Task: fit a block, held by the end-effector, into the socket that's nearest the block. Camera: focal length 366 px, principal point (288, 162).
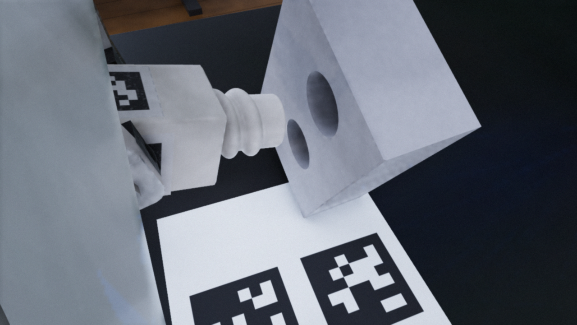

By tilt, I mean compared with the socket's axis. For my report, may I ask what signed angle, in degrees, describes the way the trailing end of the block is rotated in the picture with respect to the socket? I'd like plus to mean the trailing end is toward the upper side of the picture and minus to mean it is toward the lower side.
+11°
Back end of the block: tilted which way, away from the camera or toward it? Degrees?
Toward the camera, 10°
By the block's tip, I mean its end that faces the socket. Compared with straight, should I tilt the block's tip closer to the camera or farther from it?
Closer to the camera.
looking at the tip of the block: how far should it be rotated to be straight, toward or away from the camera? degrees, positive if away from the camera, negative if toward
-10°
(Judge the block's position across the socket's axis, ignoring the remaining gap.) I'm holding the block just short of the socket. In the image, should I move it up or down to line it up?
up
